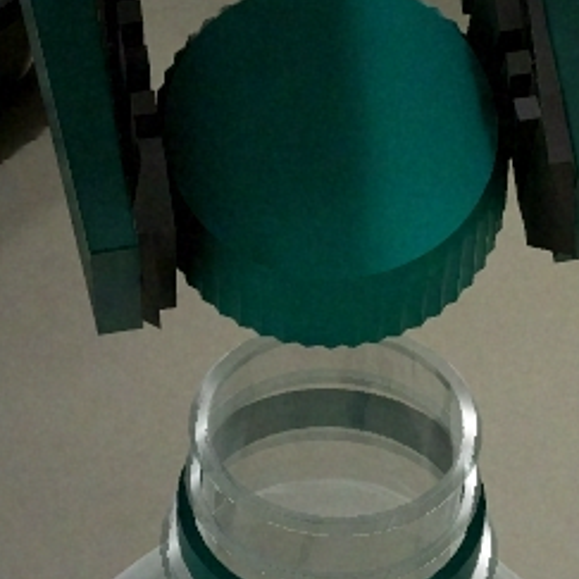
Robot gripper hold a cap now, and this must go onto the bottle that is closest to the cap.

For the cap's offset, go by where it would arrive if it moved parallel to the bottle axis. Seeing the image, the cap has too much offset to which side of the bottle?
The left

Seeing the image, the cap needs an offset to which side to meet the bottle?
The right

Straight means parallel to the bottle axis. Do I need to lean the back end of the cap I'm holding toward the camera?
No.

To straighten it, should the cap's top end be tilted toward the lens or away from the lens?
Away from the lens, 21 degrees.

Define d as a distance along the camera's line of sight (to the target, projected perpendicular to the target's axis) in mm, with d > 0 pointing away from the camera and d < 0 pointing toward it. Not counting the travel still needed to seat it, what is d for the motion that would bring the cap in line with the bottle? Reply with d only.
-2.4

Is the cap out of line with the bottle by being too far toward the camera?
No
